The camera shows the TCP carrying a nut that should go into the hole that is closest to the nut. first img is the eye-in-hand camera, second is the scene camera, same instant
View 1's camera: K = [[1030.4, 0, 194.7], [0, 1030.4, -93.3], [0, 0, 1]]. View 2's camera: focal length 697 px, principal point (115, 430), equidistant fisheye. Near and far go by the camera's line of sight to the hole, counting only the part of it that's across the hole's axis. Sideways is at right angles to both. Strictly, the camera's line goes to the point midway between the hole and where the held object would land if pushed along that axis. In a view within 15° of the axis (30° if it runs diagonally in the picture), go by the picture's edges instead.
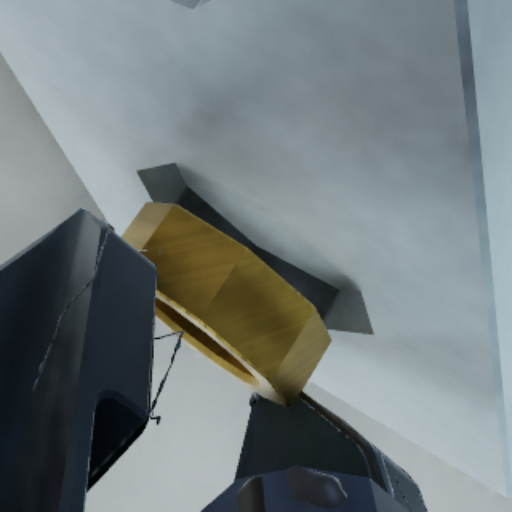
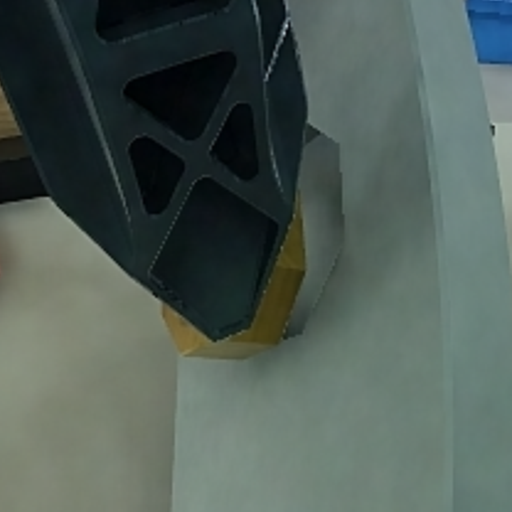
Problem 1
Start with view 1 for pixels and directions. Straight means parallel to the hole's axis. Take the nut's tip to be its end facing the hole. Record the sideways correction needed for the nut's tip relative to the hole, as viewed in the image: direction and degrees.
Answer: Left, 2°
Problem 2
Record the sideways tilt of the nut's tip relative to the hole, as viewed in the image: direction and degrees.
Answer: Right, 2°
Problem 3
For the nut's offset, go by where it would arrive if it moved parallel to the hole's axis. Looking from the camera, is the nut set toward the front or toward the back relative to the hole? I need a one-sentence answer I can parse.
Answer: It is set toward the back.
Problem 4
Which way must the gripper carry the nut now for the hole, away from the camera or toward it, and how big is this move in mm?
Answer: Toward the camera, 5 mm.
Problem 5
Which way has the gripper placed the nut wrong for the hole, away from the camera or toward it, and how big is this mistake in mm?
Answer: Away from the camera, 5 mm.
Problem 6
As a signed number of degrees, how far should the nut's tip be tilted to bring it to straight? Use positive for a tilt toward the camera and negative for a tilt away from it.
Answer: -5°
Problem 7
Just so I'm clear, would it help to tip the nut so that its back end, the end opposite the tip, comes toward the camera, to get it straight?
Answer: Yes
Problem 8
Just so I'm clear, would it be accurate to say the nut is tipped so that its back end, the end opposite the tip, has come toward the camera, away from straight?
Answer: No
